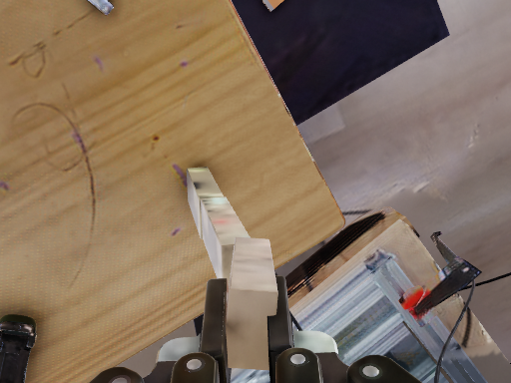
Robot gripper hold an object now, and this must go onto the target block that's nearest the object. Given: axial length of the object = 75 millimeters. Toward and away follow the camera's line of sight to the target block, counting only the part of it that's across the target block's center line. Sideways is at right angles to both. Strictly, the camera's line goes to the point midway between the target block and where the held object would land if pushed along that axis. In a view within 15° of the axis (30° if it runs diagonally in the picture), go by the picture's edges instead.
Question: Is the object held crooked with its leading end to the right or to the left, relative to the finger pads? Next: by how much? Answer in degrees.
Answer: 1° left
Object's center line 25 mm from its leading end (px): [250, 281]

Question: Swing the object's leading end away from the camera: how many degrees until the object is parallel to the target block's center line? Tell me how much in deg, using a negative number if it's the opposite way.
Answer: -13

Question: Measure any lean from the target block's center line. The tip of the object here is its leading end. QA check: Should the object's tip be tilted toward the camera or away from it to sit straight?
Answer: The tip should be tilted 13° toward the camera.
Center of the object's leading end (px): [250, 265]

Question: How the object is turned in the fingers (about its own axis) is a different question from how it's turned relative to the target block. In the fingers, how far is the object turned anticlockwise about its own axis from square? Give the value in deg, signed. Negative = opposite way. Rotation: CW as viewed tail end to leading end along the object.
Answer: -7
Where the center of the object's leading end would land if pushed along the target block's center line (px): [245, 256]

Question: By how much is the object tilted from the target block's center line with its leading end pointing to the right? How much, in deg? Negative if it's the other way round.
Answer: 6

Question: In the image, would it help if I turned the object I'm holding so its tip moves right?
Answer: No

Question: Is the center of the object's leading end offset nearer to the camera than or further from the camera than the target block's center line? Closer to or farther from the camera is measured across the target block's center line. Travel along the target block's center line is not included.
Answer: Nearer

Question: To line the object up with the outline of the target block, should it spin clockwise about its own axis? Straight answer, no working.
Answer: No

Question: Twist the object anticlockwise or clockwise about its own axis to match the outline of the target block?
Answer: Anticlockwise
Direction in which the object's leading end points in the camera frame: [-0.02, -0.12, 0.99]
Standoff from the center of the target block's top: 10.3 mm

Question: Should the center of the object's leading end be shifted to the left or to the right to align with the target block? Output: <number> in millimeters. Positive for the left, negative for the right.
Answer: 5.5

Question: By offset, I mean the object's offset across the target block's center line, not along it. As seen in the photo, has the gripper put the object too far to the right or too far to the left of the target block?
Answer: It has put it too far to the right.
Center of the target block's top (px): [238, 269]
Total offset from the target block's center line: 6.9 mm
